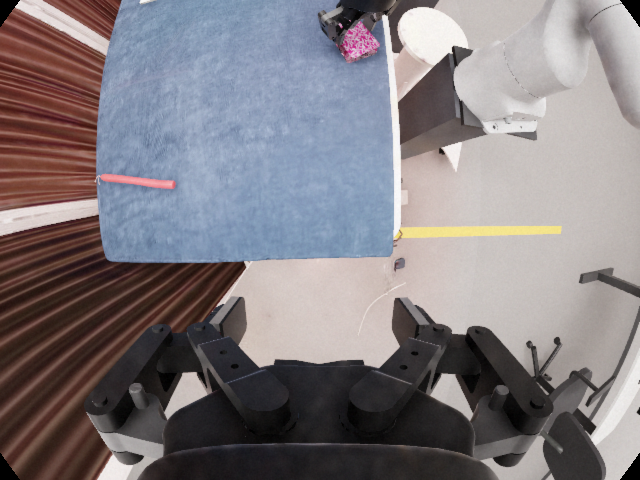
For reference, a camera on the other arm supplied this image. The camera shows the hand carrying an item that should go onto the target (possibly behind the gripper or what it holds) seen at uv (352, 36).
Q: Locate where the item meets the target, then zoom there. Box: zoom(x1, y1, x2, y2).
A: zoom(300, 0, 400, 100)
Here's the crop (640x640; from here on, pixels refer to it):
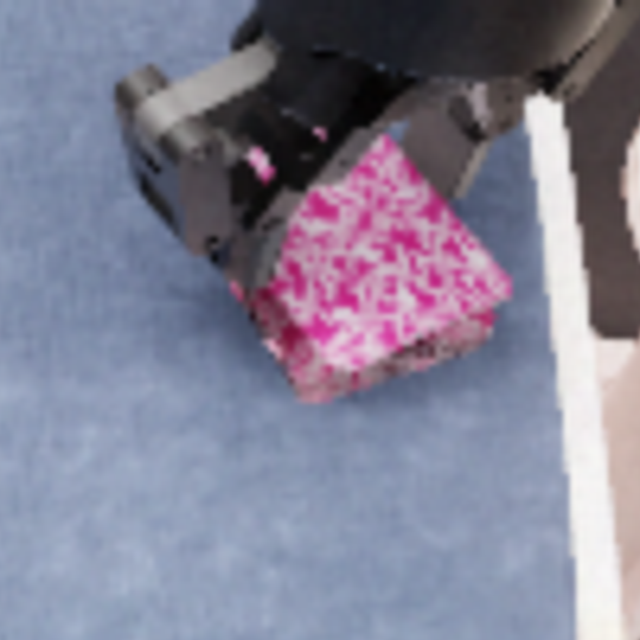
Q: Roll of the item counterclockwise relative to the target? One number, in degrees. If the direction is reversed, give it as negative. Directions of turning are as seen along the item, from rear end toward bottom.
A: 10
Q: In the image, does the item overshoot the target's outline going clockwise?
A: No.
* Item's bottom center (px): (336, 221)
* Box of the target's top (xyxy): [167, 95, 501, 382]
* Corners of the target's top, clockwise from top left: (167, 148), (355, 95), (501, 323), (309, 382)
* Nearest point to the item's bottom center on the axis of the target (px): (336, 219)
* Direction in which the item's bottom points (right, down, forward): [-0.02, -0.19, 0.98]
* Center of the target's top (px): (333, 230)
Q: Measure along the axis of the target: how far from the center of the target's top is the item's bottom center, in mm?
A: Unclear at this size: roughly 0 to 17 mm. A closer look would settle it.
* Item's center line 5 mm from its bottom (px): (339, 211)
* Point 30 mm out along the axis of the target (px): (348, 173)
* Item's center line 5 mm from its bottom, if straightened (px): (339, 211)
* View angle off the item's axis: 34°
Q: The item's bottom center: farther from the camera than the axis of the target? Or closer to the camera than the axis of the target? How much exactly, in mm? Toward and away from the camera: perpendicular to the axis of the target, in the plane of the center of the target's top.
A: Unclear from this view: somewhere between 3 mm closer and 7 mm farther. I'd look again from closer, or from another side.
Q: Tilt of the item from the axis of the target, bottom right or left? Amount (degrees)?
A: 0°
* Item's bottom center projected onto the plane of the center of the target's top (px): (333, 232)
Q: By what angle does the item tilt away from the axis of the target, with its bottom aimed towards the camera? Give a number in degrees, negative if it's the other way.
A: 0
